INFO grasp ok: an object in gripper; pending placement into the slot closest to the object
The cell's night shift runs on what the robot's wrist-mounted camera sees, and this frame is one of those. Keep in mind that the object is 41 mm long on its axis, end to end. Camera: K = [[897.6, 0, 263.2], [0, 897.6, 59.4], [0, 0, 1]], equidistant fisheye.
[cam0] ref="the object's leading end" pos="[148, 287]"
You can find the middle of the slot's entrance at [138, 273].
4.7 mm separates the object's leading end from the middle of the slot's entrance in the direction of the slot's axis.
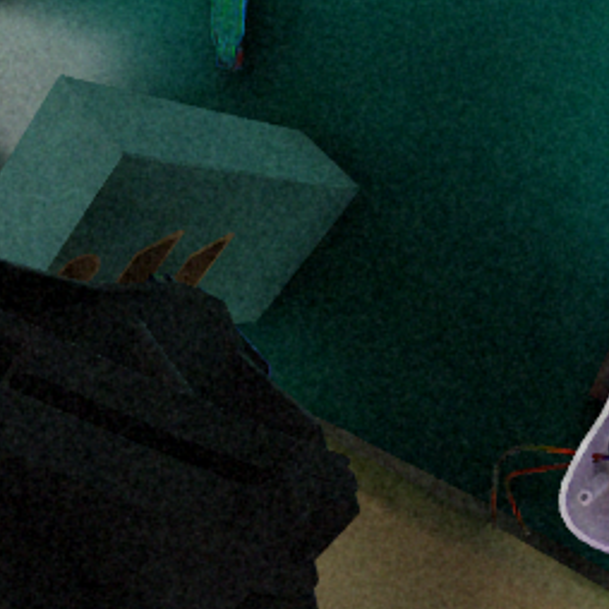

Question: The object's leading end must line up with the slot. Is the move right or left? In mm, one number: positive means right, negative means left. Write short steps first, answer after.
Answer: Leading end at [148, 287], slot at [138, 273]
Gap along the axis ≈ 4.7 mm
Pushed straight in, it lands at [137, 274]
Its miss has a component of 0.4 px left
Scale that way ≈ 4.09 px/mm
Offset = 0.4 / 4.09 = 0.1 mm
Final answer: 0.1
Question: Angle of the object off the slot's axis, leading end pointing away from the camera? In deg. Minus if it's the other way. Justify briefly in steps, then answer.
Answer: If it were straight, the object would be seen about 62° from end-on
It's seen about 57° from end-on
Its back end leans 62 - 57 = 5° closer to the camera, so its leading end points farther from the camera
Final answer: 5
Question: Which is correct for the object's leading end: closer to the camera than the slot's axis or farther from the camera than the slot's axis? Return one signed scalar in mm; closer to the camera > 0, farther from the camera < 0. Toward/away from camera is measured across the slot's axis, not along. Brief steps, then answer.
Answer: Leading end at [148, 287], slot at [138, 273]
Gap along the axis ≈ 4.7 mm
Pushed straight in, it lands at [137, 274]
Its miss has a component of 0.0 px closer to the camera
Scale that way ≈ 2.01 px/mm
Offset = 0.0 / 2.01 = 0.0 mm
Final answer: 0.0
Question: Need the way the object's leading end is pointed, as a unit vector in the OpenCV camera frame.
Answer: [-0.60, -0.51, 0.62]
